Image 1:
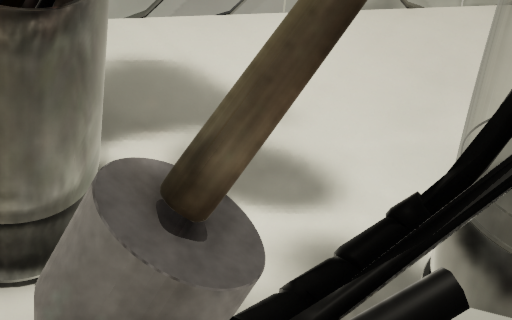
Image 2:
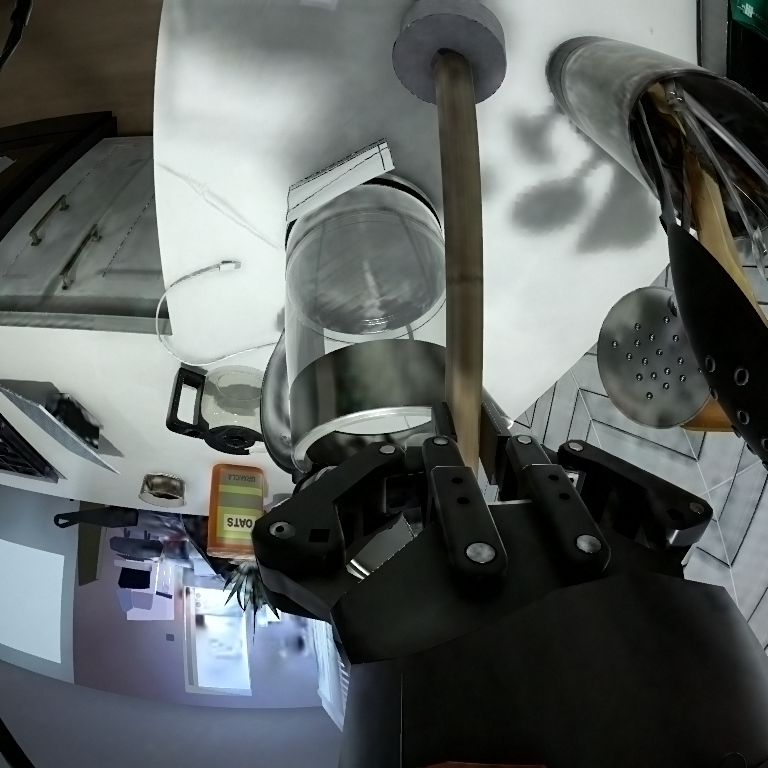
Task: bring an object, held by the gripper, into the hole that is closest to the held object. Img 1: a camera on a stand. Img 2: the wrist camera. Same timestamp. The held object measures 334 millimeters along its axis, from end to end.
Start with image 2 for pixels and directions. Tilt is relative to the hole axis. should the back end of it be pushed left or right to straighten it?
left
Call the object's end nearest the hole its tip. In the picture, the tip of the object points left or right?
left
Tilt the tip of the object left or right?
Right
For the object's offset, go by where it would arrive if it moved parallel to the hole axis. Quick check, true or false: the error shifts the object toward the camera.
True
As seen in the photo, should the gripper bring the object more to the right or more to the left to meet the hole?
It should bring it more to the left.
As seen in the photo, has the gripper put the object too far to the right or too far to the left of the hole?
It has put it too far to the right.
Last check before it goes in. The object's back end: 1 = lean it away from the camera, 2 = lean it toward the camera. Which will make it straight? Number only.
2
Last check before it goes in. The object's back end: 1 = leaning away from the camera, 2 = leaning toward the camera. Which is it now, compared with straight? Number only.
1
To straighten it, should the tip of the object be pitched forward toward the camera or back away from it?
The tip should be pitched back away from the camera.
